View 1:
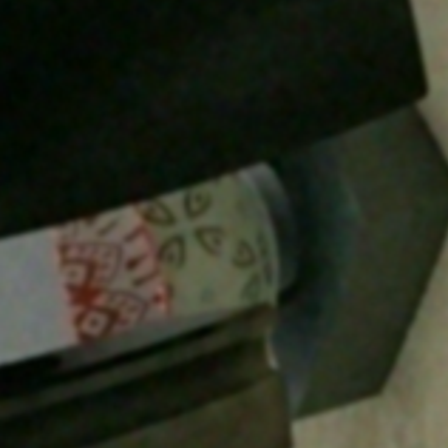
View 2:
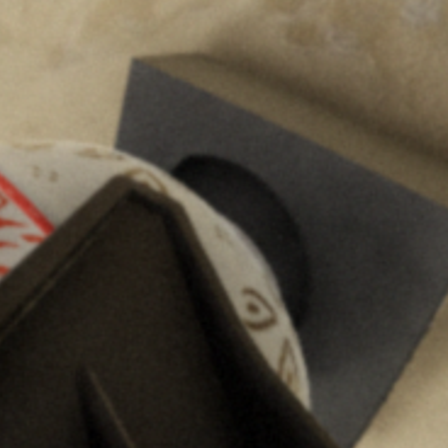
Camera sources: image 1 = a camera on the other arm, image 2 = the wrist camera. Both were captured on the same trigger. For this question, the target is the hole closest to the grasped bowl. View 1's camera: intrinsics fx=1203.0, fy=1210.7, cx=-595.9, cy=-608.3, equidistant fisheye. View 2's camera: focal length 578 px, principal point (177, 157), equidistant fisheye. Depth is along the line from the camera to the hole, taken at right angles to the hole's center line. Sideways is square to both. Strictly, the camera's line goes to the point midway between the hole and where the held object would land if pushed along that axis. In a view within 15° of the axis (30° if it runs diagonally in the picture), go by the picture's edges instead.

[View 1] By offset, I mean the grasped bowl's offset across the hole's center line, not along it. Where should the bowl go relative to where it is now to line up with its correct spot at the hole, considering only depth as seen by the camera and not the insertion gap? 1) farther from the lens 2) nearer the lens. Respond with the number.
1
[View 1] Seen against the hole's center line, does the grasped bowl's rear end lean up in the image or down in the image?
down
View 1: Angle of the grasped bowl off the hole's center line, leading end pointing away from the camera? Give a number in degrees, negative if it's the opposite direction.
5
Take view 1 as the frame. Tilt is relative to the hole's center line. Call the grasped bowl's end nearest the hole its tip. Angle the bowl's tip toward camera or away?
toward
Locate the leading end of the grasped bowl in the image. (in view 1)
(267, 222)
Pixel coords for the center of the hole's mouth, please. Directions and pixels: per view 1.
(275, 222)
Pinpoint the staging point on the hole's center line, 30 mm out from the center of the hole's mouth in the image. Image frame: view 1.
(192, 243)
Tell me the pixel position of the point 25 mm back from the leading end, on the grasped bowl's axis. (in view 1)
(200, 252)
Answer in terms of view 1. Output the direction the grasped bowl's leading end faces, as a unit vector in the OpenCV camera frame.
[0.96, -0.25, -0.13]
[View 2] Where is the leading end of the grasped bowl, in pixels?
(211, 285)
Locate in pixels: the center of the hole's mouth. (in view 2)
(210, 263)
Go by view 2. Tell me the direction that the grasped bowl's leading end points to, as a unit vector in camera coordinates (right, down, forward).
[0.69, -0.33, 0.64]
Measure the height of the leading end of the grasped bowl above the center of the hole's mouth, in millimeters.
4.7
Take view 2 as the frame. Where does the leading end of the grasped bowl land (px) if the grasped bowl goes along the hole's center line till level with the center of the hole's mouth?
(221, 279)
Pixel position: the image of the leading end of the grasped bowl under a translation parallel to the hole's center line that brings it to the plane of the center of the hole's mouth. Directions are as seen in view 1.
(280, 218)
